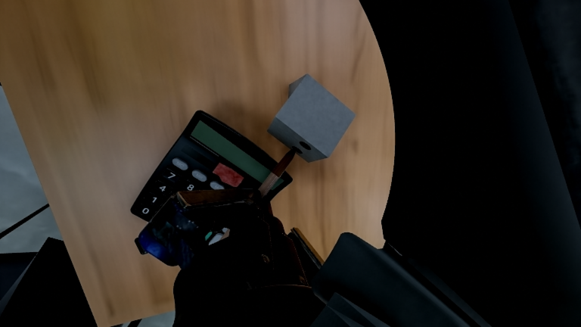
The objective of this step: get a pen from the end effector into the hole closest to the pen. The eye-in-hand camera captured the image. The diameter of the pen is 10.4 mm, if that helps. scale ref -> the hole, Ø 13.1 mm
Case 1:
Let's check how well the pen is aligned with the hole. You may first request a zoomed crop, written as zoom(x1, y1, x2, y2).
zoom(240, 110, 340, 210)
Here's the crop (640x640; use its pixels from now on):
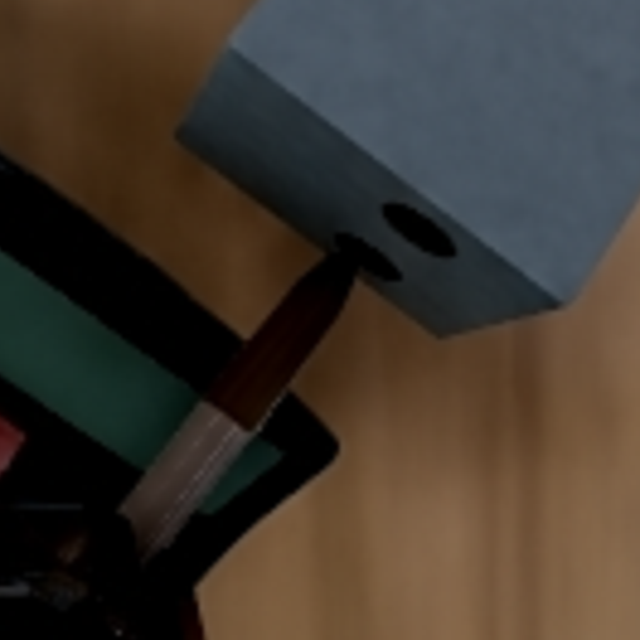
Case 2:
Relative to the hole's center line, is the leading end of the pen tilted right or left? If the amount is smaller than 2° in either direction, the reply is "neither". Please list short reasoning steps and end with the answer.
Leading end at (355, 248)
50 mm back along its center line: (164, 499)
If it were straight, that would be at (176, 506)
The difference has a component of 14.1 px left
At about 6.5 px/mm, that's 14.1 / 6.5 = 2.2 mm
Its back end leans asin(2.2 / 50) = 3° that way, so its leading end points right
Answer: right
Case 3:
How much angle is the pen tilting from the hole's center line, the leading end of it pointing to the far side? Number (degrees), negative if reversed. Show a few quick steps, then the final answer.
If it were straight, the pen would be seen about 73° from end-on
It's seen about 77° from end-on
Its back end leans 77 - 73 = 4° to the far side, so its leading end points to the near side
Answer: -4
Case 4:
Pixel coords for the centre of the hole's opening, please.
(367, 257)
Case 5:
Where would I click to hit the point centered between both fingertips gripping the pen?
(99, 576)
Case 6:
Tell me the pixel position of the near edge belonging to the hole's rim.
(374, 247)
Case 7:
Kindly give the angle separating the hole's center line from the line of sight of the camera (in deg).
73°
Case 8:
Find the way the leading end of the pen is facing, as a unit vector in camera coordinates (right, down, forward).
[0.60, -0.79, 0.16]
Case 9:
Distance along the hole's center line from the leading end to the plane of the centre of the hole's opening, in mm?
0.8 mm
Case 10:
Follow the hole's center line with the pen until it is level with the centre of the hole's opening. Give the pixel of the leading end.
(357, 244)
